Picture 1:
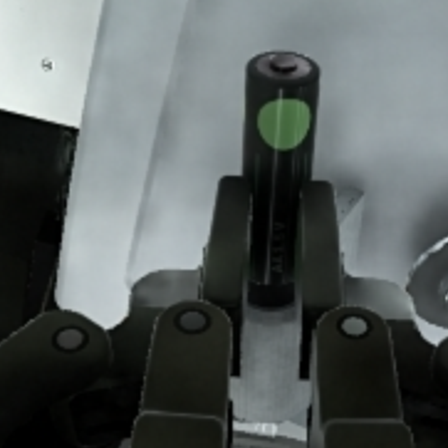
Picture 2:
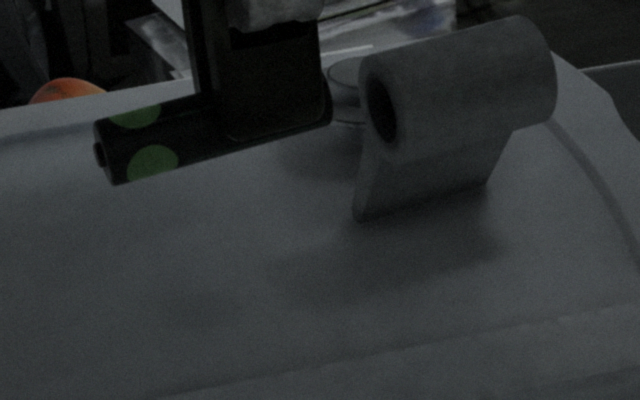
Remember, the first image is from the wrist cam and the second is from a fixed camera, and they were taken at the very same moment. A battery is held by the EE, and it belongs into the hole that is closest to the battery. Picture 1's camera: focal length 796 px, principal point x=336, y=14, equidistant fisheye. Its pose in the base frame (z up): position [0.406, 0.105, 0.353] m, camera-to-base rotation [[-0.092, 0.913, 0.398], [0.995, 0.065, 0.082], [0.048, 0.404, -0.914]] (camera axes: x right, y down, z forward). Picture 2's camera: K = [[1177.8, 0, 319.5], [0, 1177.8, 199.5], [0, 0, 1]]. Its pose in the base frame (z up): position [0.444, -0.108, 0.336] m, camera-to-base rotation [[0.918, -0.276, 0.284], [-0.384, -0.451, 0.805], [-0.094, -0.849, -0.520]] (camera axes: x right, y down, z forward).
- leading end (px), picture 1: x=271, y=265
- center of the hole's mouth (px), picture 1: x=269, y=285
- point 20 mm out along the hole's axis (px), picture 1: x=273, y=220
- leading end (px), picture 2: x=322, y=93
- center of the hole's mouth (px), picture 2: x=381, y=110
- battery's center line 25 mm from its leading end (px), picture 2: x=214, y=123
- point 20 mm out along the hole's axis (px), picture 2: x=299, y=133
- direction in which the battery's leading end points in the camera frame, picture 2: [0.92, -0.28, 0.29]
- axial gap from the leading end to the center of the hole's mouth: 13.6 mm
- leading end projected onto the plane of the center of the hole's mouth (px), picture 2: x=378, y=78
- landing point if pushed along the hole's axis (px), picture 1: x=268, y=309
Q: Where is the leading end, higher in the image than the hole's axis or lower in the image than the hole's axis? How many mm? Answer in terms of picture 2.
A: 7.1 mm higher
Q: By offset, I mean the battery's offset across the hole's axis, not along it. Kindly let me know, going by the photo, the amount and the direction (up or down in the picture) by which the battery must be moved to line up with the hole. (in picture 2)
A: Down, 7.1 mm
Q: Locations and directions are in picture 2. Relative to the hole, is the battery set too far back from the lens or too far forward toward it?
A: Too far forward toward the lens, 3.8 mm.
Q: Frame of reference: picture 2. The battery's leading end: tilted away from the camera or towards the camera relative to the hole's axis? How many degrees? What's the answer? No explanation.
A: 0 degrees
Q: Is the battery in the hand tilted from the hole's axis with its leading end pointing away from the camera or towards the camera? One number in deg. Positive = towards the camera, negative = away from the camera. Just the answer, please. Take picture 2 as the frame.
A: 0
